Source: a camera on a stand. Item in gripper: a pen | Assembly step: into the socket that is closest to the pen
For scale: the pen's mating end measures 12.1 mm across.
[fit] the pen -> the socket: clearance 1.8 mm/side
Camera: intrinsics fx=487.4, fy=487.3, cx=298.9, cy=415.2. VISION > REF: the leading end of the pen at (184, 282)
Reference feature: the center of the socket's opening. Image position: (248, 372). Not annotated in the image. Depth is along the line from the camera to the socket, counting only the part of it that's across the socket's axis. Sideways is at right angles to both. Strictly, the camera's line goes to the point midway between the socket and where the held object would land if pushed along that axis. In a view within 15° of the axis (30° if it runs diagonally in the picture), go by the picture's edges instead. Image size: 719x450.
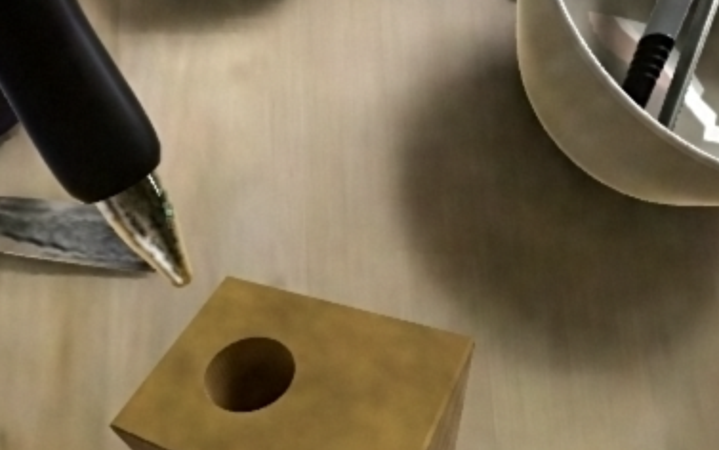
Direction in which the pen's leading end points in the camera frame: [0.35, 0.65, 0.67]
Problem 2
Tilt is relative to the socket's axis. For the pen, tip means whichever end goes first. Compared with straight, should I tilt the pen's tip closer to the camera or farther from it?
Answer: Farther from the camera.
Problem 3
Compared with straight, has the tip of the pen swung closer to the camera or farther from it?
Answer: closer
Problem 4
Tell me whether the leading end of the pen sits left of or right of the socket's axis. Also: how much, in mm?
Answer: Left, 3.0 mm
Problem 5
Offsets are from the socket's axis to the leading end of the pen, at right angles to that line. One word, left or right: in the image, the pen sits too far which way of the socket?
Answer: left
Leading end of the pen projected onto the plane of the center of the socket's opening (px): (230, 375)
